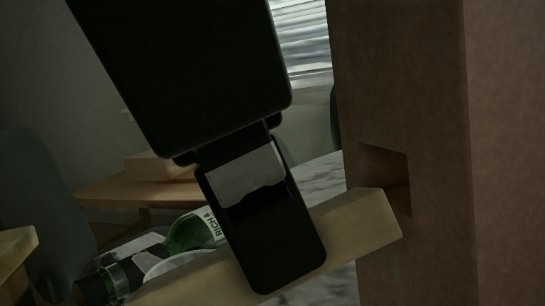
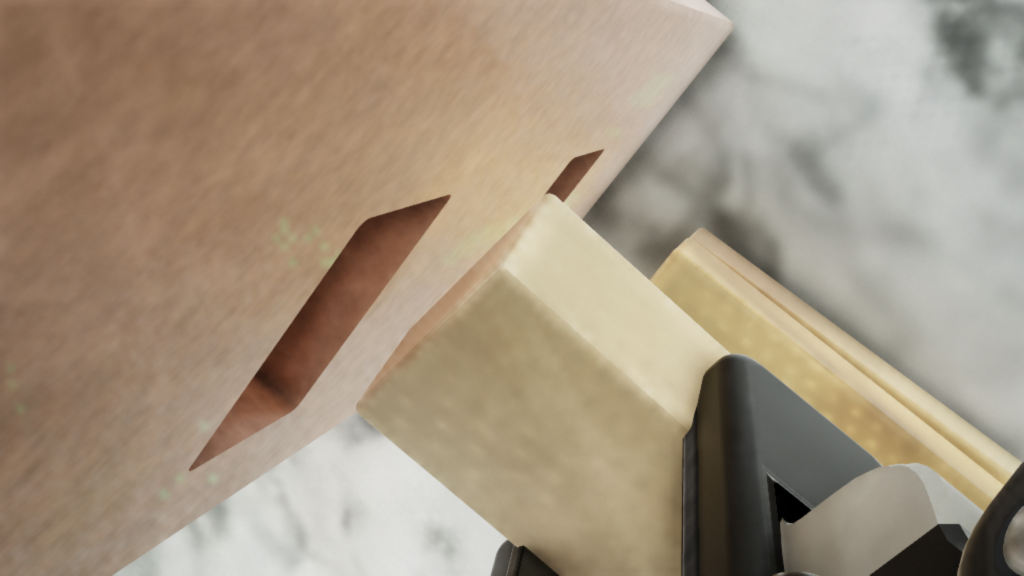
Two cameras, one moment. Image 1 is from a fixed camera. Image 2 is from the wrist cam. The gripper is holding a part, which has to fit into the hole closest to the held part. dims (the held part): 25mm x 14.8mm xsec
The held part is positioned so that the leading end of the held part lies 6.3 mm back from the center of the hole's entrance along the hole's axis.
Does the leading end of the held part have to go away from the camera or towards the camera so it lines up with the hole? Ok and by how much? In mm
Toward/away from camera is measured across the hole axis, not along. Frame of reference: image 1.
4 mm away
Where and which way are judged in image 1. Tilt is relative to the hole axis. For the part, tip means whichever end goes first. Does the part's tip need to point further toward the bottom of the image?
Yes
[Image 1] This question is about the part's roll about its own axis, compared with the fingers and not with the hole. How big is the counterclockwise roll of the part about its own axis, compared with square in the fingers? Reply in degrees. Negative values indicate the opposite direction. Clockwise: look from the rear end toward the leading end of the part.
12.4
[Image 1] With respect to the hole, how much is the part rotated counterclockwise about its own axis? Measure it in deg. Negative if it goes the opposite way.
15.5
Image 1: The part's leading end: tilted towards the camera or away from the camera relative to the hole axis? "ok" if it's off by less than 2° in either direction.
towards
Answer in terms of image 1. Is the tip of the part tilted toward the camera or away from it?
toward
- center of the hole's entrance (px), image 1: (382, 176)
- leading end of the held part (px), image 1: (378, 209)
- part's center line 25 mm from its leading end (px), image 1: (303, 243)
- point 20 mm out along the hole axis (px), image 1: (324, 190)
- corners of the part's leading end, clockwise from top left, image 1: (356, 186), (382, 187), (405, 237), (374, 227)
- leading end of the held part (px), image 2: (448, 300)
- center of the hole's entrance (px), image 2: (324, 328)
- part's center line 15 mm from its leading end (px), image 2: (564, 401)
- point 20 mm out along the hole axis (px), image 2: (487, 474)
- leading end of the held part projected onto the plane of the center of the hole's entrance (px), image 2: (399, 257)
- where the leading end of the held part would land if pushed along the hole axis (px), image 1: (396, 204)
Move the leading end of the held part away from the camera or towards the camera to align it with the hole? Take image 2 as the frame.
towards
